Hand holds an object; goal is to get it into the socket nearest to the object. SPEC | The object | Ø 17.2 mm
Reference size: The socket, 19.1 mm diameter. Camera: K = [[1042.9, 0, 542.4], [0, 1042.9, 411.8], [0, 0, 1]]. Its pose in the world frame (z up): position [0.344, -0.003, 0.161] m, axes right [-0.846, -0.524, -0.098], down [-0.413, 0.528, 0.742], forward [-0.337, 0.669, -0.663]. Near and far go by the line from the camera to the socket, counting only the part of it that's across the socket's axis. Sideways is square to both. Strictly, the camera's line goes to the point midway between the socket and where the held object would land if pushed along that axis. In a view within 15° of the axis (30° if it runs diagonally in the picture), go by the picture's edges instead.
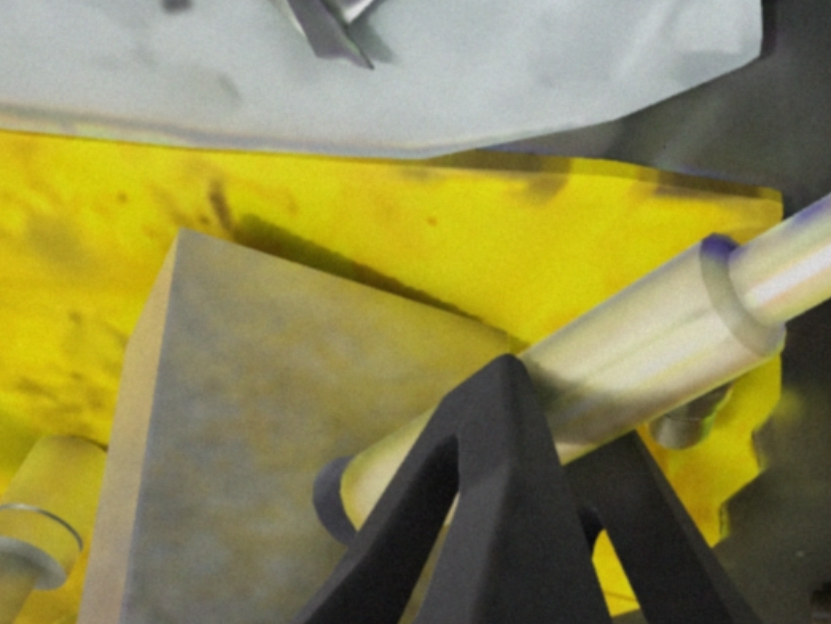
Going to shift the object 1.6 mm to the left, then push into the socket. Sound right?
Not yet. Swing the object's rear end 13° to the left, pivoting on its leading end. Then make that move, and guide it straight in.

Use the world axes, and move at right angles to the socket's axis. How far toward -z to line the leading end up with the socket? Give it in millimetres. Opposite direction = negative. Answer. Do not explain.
+1.0

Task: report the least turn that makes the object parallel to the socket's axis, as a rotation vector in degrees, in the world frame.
[3, 0, 12]

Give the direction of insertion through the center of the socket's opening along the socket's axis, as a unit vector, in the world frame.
[0.00, 1.00, 0.00]

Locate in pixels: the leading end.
(381, 499)

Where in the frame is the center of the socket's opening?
(365, 503)

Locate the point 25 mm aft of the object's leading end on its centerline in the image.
(476, 446)

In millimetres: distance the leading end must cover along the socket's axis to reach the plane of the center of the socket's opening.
4.1 mm

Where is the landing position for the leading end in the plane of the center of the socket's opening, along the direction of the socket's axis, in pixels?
(371, 511)

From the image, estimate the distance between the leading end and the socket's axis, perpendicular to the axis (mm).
1.7 mm
